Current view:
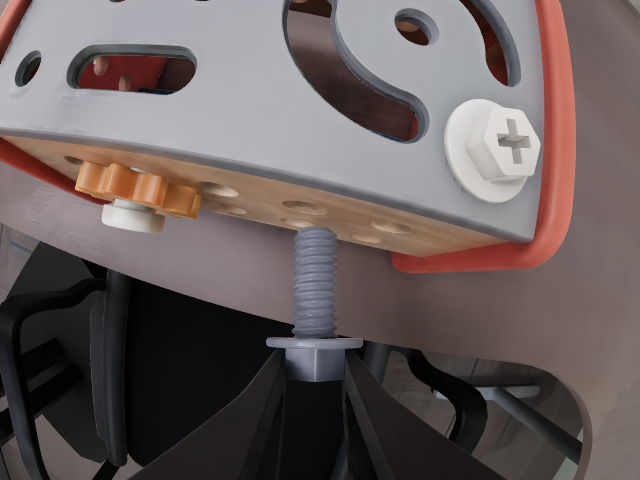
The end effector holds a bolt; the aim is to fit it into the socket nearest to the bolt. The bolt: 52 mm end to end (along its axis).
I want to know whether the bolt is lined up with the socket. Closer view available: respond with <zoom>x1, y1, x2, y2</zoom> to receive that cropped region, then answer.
<zoom>190, 160, 440, 410</zoom>
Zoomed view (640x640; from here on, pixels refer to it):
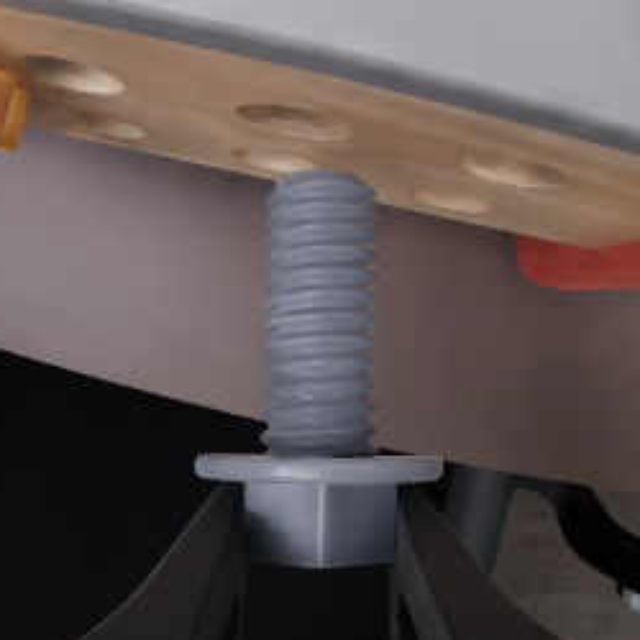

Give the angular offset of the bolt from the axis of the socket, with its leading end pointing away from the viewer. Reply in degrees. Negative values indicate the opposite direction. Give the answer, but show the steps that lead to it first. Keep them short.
If it were straight, the bolt would be seen about 80° from end-on
It's seen about 71° from end-on
Its rear end leans 80 - 71 = 9° toward the viewer, so its leading end points away from the viewer
So: 9

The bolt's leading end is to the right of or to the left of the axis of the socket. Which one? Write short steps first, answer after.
Leading end at [324, 184], socket at [294, 122]
Gap along the axis ≈ 8.5 mm
Pushed straight in, it lands at [336, 127]
Its miss has a component of 42.0 px to the right
Scale that way ≈ 6.8 px/mm
Offset = 42.0 / 6.8 = 6.2 mm
So: Right

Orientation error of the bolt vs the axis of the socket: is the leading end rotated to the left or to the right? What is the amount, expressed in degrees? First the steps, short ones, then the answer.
Leading end at [324, 184]
50 mm back along its center line: [321, 541]
If it were straight, that would be at [257, 524]
The difference has a component of 62.2 px to the right
At about 7.25 px/mm, that's 62.2 / 7.25 = 8.6 mm
Its rear end leans asin(8.6 / 50) = 10° that way, so its leading end points to the left
So: 10° left

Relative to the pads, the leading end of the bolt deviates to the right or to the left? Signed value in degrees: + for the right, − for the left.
0
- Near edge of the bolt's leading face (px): [328, 166]
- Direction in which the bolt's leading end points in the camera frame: [0.01, -0.95, 0.30]
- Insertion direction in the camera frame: [0.19, -0.97, 0.15]
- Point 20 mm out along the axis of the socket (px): [266, 254]
